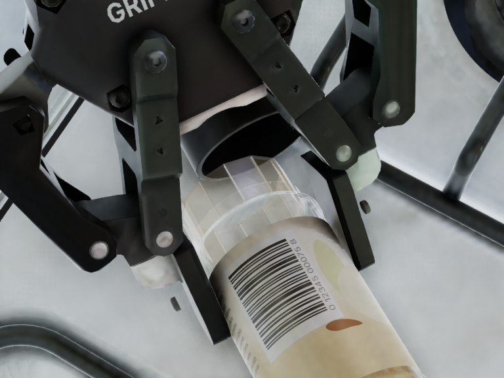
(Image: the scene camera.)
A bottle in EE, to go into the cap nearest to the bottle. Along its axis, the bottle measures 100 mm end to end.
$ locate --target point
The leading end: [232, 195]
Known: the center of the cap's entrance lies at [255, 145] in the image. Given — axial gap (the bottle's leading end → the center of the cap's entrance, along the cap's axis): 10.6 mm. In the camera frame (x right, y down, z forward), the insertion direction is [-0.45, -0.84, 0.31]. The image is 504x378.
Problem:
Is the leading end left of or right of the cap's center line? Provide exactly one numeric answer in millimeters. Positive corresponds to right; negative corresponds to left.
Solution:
-14.7

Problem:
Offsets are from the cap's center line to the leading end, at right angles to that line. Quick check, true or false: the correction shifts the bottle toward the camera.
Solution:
True

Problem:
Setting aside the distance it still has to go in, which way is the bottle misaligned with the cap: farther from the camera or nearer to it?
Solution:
Farther

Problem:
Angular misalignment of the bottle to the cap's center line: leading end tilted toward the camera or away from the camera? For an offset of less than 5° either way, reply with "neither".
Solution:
Away

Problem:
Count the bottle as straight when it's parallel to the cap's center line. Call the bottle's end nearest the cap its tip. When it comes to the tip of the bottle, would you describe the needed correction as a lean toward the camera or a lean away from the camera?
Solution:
Toward

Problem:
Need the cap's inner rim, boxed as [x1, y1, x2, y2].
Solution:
[201, 110, 309, 178]

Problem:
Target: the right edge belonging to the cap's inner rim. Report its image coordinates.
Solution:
[308, 116]

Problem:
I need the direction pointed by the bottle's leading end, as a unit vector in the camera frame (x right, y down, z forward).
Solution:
[-0.43, -0.73, 0.52]

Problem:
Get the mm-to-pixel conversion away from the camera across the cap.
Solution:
1.0

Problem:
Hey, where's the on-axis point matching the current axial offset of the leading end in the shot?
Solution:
[270, 171]

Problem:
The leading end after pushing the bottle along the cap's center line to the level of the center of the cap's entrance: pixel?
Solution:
[217, 168]

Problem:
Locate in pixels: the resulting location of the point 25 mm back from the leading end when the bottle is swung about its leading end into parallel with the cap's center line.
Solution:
[266, 259]
